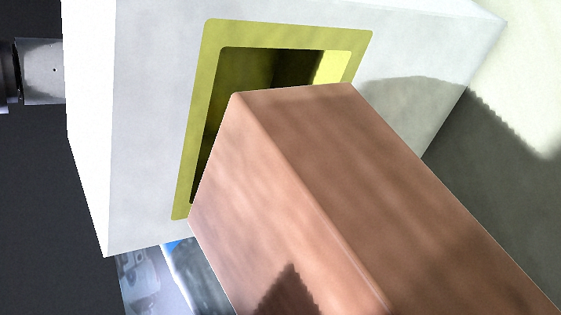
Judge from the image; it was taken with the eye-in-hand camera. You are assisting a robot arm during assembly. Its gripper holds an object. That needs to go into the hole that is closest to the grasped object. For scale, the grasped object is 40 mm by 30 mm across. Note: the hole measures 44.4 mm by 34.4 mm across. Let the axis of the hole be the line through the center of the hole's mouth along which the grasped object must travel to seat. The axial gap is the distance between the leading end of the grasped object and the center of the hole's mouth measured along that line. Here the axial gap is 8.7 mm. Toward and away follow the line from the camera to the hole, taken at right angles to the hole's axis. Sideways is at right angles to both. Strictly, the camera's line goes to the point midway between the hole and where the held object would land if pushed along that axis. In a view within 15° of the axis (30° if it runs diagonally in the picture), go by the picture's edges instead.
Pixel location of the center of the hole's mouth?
x=267, y=130
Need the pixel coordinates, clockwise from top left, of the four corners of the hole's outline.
x=221, y=46, x=352, y=50, x=296, y=184, x=188, y=204
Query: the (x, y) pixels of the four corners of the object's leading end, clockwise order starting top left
x=230, y=88, x=348, y=78, x=282, y=191, x=184, y=220
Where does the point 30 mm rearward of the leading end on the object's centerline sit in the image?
x=340, y=262
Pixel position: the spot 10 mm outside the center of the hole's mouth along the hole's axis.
x=286, y=156
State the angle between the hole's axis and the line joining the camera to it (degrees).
49.3°
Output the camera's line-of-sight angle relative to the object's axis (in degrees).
60.9°
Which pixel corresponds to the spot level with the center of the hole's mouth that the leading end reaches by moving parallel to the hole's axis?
x=246, y=129
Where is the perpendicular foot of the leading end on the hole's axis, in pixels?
x=284, y=153
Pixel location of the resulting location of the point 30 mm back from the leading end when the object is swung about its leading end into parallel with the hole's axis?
x=336, y=256
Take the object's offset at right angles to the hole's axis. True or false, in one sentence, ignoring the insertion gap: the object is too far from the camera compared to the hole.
False, it is not too far from the camera.
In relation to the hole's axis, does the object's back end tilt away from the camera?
yes
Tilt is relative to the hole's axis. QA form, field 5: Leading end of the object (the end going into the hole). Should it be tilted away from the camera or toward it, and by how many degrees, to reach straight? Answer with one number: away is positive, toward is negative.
9.5°
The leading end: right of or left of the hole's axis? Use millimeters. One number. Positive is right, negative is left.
-3.9
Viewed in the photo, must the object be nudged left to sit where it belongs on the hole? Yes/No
No
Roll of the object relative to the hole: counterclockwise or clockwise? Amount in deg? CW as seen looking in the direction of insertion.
clockwise, 0.8°
